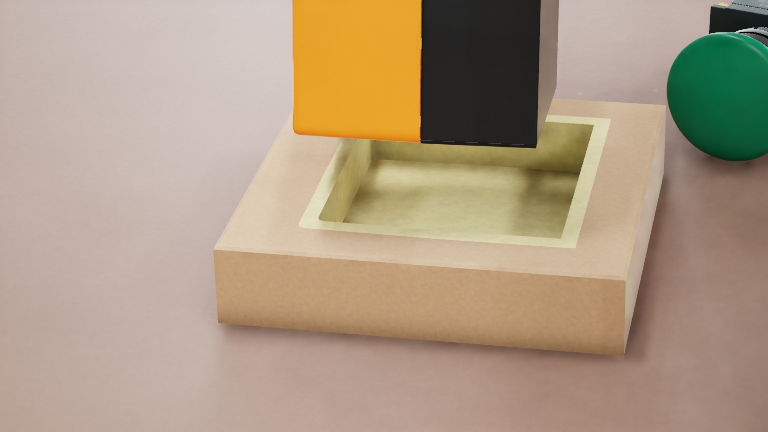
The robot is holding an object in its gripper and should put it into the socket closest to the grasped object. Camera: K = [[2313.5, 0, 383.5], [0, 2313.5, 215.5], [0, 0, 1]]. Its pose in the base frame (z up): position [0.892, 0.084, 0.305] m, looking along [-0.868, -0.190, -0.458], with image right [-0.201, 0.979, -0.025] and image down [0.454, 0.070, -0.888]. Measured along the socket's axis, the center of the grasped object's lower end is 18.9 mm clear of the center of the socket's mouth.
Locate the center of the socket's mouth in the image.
(460, 171)

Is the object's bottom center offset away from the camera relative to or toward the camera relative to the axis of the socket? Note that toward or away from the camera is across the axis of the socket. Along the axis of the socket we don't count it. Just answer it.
Toward

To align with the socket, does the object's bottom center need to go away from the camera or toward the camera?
Away

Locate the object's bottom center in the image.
(430, 114)

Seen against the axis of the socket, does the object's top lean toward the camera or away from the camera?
Away

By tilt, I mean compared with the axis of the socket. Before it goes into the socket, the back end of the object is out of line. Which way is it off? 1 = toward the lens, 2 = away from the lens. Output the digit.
2

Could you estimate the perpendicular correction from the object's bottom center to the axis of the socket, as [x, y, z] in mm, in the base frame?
[-4.5, 7.3, 0.0]

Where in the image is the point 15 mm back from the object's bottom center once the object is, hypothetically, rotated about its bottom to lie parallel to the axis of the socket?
(429, 63)

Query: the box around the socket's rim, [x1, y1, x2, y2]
[316, 110, 594, 239]

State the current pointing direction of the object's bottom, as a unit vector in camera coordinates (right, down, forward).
[-0.01, 0.96, 0.27]

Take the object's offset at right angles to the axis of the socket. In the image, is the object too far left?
Yes

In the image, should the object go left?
No

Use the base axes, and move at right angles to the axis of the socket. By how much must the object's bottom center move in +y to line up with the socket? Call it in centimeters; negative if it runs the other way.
+0.7

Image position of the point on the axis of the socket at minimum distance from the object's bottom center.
(459, 108)

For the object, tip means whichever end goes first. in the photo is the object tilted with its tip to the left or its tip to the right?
left

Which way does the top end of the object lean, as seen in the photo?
Right

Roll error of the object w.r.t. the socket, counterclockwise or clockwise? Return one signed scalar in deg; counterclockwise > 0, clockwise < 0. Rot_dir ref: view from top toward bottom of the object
+3

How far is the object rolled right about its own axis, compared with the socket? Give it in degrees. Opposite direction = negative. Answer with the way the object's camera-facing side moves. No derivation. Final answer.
+3

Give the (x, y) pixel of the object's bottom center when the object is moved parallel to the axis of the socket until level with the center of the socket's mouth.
(431, 176)

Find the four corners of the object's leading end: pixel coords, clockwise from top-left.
(336, 82), (556, 90), (536, 150), (292, 139)

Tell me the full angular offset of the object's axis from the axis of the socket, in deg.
12°
